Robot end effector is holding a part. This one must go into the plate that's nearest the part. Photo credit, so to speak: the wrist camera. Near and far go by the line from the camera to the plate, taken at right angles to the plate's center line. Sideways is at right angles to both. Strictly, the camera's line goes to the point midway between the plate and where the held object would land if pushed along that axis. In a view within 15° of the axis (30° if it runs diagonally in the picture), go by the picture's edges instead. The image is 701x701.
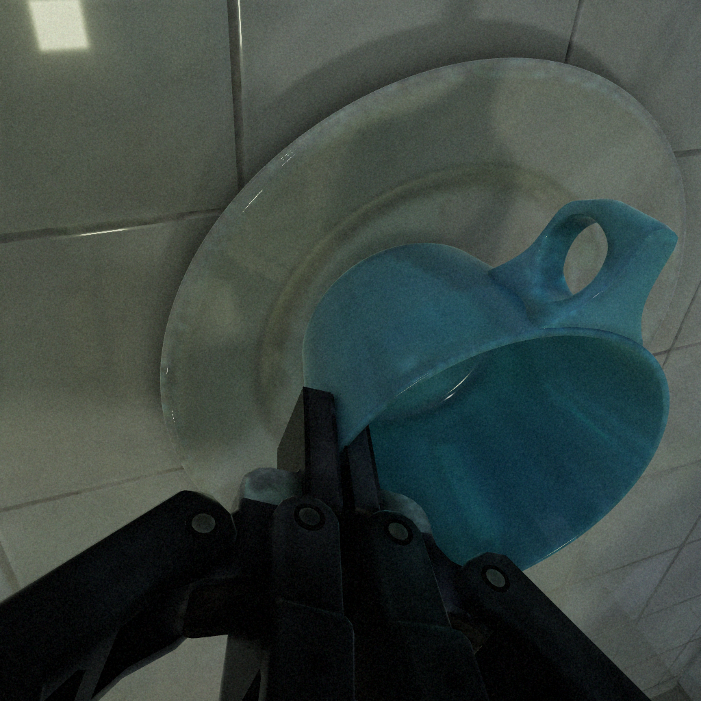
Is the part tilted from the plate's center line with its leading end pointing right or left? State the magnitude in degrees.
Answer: Right, 2.0 deg
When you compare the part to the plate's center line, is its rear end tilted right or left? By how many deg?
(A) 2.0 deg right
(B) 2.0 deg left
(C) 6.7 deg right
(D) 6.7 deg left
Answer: B
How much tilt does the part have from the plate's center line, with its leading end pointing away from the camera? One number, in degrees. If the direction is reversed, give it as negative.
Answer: 2.6
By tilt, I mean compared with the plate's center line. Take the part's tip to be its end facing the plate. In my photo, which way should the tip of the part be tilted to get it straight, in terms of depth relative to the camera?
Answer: Toward the camera
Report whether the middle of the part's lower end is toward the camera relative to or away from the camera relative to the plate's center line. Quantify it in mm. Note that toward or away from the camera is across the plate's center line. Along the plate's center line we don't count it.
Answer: Toward, 38 mm
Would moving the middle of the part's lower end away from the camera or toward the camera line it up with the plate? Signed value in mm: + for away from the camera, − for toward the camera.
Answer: 38
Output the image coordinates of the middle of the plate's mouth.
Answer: (449, 353)
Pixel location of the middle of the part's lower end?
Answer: (403, 333)
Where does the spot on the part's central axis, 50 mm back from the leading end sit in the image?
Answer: (472, 441)
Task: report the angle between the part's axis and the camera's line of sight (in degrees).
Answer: 42.9 deg
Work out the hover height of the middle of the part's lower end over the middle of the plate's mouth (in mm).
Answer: 15 mm
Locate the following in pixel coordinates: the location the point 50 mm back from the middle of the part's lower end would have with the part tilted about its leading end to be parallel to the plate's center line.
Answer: (480, 442)
